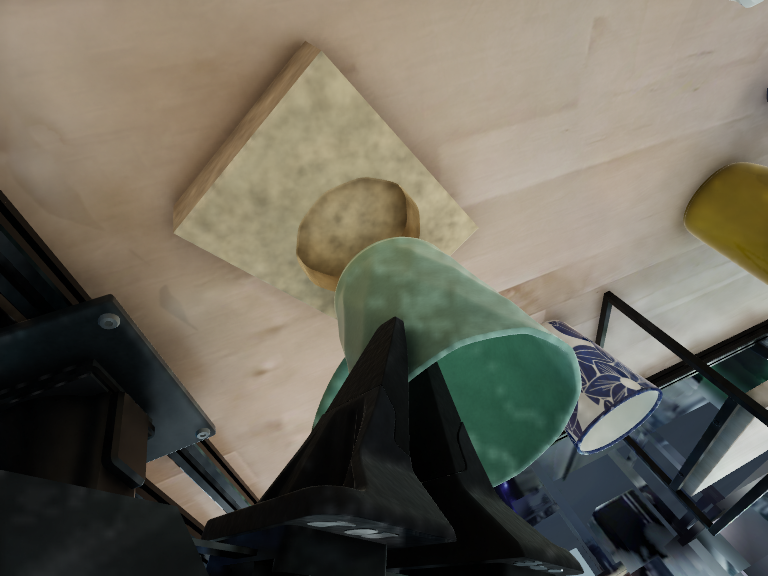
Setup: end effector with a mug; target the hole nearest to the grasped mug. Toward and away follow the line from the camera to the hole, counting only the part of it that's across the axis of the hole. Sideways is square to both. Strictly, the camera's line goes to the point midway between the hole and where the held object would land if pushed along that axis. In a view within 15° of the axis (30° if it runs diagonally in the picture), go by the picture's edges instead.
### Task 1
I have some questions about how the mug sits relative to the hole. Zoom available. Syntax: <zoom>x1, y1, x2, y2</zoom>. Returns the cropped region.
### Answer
<zoom>160, 40, 620, 500</zoom>
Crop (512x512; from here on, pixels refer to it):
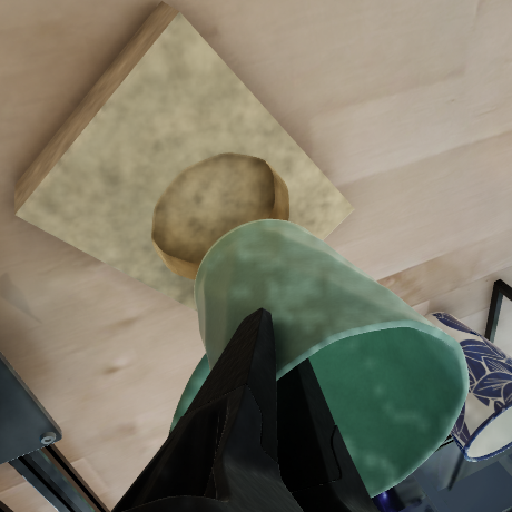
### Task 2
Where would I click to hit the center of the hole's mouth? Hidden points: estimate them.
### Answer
(224, 223)
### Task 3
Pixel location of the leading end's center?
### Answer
(260, 281)
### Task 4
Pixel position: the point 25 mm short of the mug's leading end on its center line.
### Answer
(277, 307)
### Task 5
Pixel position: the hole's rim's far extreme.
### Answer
(253, 267)
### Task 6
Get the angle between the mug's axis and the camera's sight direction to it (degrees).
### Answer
35
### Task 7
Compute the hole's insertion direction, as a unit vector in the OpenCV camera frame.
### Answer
[-0.37, -0.58, 0.72]
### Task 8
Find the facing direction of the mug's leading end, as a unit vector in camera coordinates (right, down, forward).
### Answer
[-0.29, -0.48, 0.83]
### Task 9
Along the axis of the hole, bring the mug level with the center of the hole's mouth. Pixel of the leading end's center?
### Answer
(246, 259)
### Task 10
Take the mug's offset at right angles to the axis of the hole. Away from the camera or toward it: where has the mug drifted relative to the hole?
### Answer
Away from it
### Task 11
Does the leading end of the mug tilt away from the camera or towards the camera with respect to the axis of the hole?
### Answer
Away
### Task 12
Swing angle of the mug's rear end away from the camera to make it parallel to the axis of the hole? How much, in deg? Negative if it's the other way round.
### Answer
10
